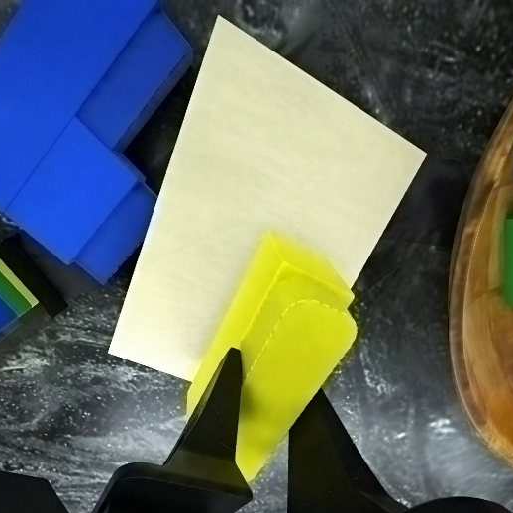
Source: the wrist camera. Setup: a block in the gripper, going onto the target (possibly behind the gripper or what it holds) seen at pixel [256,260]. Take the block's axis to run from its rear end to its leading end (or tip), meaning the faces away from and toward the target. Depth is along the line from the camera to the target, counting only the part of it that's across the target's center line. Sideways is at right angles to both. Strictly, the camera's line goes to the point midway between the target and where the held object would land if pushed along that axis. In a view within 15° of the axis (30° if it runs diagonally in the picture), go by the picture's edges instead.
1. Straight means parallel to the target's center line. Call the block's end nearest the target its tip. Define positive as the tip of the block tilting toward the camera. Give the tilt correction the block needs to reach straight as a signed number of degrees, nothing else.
-8

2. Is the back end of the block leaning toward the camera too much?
No

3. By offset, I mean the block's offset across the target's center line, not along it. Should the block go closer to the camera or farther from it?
Closer

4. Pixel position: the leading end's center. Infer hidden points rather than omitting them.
(251, 333)

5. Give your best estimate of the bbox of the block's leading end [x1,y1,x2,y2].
[186, 229, 329, 409]

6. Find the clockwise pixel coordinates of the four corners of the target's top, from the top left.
(217, 12), (429, 152), (280, 413), (106, 353)

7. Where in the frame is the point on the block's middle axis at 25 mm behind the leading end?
(256, 361)

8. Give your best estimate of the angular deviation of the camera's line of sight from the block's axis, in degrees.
30

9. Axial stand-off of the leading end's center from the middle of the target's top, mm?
Unclear when looking along the axis: about 9 to 30 mm. A side view would settle it.

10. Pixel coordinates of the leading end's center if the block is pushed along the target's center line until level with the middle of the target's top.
(246, 316)

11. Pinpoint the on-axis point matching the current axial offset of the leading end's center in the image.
(263, 271)

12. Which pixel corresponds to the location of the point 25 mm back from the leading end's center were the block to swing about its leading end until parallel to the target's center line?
(257, 353)

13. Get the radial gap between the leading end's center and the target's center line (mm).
31.0

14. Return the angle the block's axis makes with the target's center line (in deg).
9
